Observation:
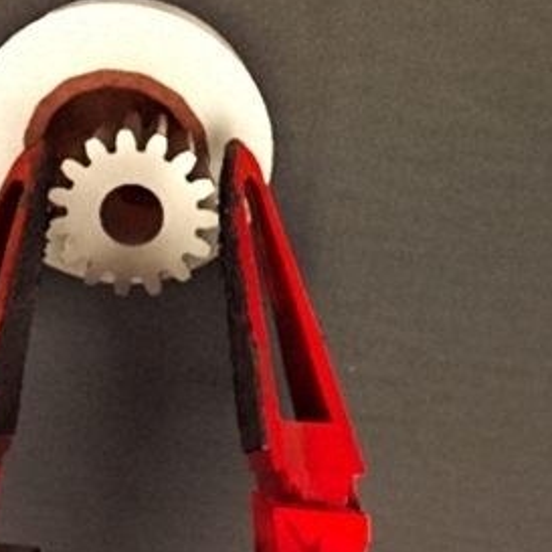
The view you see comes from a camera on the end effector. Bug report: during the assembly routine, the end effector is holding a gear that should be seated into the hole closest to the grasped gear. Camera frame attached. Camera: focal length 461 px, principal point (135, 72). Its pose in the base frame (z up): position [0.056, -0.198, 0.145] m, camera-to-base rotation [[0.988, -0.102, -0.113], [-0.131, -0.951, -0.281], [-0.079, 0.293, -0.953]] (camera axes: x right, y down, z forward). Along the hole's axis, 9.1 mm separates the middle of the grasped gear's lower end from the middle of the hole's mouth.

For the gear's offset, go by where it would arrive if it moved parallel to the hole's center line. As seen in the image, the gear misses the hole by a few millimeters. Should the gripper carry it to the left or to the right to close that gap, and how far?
To the left, 8.4 mm

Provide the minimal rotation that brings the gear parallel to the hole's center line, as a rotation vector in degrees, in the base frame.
[11, -2, 0]

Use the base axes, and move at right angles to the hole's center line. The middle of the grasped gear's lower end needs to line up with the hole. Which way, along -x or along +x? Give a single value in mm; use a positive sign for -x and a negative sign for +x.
+7.7

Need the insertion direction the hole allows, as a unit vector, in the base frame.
[0.00, 0.00, -1.00]

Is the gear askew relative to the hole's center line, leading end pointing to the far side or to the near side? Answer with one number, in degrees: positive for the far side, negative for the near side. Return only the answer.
+11

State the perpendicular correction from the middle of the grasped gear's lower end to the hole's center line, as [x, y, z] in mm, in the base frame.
[-7.7, 3.3, 0.0]

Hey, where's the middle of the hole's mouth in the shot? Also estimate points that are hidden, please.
(114, 158)

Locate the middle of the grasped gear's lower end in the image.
(138, 180)

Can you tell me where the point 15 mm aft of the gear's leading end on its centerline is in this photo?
(134, 199)

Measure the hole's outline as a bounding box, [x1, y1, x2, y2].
[40, 86, 192, 223]

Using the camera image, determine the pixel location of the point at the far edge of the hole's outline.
(102, 222)

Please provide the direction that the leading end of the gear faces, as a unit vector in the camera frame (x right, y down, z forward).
[0.07, -0.10, 0.99]

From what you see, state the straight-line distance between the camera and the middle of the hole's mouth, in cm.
14.8 cm

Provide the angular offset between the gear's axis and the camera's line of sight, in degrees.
19

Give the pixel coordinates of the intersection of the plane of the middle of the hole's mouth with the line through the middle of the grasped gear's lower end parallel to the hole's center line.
(140, 165)
